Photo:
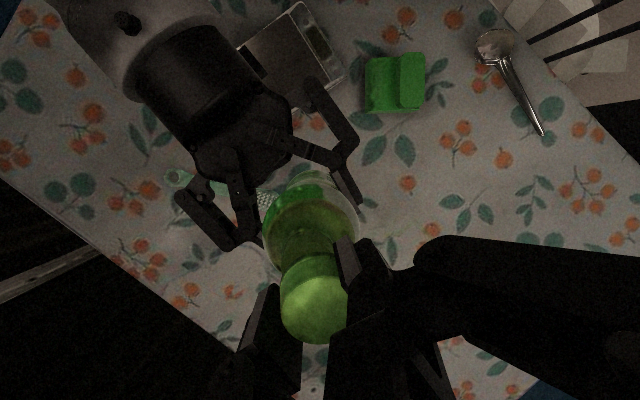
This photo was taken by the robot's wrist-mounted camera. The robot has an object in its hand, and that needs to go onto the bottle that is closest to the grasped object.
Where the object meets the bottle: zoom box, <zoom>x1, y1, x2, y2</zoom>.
<zoom>250, 200, 380, 330</zoom>
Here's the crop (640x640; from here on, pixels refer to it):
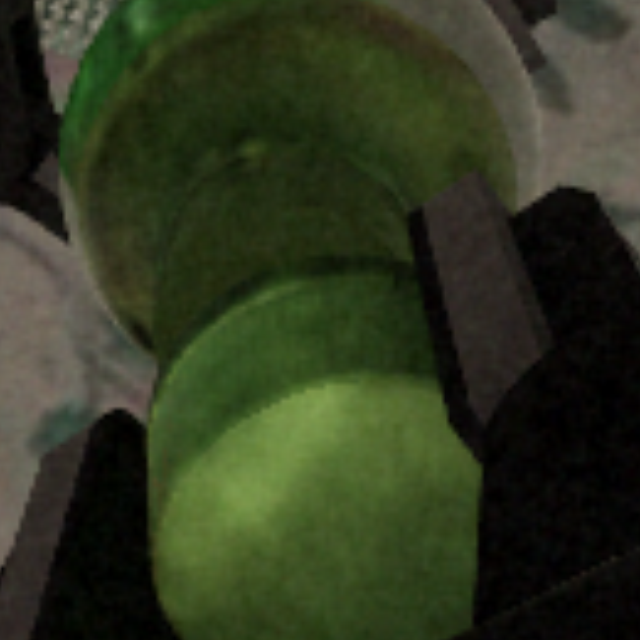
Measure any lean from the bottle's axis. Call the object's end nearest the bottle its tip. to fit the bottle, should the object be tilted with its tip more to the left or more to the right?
right
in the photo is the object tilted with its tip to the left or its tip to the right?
left
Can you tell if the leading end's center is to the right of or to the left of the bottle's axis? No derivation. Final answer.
right
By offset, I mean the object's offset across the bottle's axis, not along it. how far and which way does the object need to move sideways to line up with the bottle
4.5 mm left
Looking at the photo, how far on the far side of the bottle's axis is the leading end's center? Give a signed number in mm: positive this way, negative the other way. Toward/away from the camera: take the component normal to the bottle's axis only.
-0.6
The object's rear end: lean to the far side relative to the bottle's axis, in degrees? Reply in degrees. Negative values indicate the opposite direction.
10
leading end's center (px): (335, 416)
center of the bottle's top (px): (287, 333)
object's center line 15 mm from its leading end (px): (357, 540)
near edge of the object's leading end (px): (349, 251)
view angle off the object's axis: 36°
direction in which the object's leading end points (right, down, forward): [-0.12, -0.34, 0.93]
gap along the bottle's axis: 18.3 mm
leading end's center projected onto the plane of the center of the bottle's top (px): (336, 329)
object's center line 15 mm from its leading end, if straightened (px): (333, 508)
